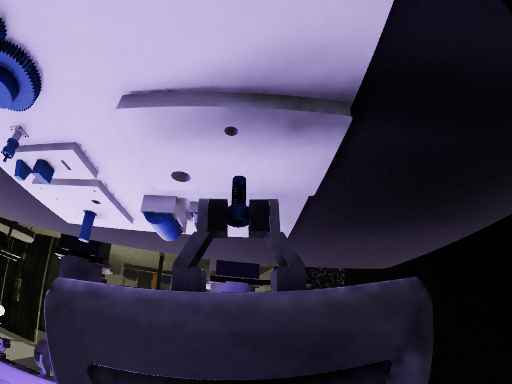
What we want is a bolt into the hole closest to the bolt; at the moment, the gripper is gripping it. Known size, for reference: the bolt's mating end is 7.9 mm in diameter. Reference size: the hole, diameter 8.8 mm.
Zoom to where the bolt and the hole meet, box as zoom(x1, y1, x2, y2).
zoom(160, 110, 310, 260)
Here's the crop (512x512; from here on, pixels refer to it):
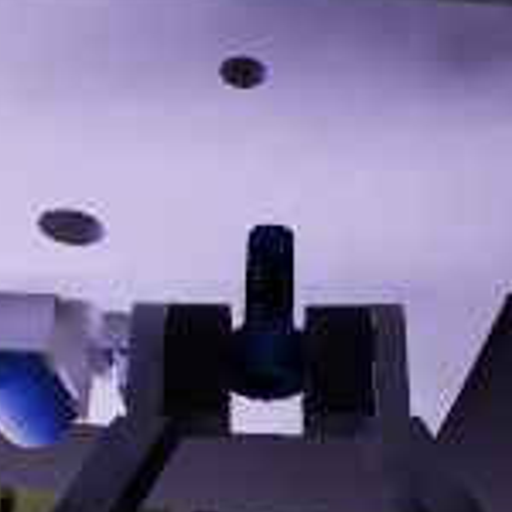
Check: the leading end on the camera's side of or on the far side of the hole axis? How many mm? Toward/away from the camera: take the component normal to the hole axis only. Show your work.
Leading end at (270, 235), hole at (243, 73)
Gap along the axis ≈ 34.1 mm
Pushed straight in, it lands at (280, 82)
Its miss has a component of 6.7 px away from the camera
Scale that way ≈ 3.46 px/mm
Offset = 6.7 / 3.46 = 1.9 mm
So: far side, 1.9 mm
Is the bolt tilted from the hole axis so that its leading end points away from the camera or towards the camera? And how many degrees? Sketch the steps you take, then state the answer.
Leading end at (270, 235)
20 mm back along its center line: (268, 339)
If it were straight, that would be at (264, 344)
The difference has a component of 4.7 px towards the camera
At about 2.61 px/mm, that's 4.7 / 2.61 = 1.8 mm
Its tail end leans asin(1.8 / 20) = 5° that way, so its leading end points away from the camera
So: away, 5°
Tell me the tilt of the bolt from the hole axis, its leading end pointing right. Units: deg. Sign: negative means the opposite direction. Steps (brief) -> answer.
Leading end at (270, 235)
20 mm back along its center line: (268, 339)
If it were straight, that would be at (264, 344)
The difference has a component of 2.6 px right
At about 6.35 px/mm, that's 2.6 / 6.35 = 0.4 mm
Its tail end leans asin(0.4 / 20) = 1° that way, so its leading end points left
So: -1
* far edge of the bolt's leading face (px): (269, 249)
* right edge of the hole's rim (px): (267, 74)
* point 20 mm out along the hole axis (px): (235, 158)
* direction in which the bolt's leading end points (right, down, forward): [-0.01, -0.83, 0.55]
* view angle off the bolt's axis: 54°
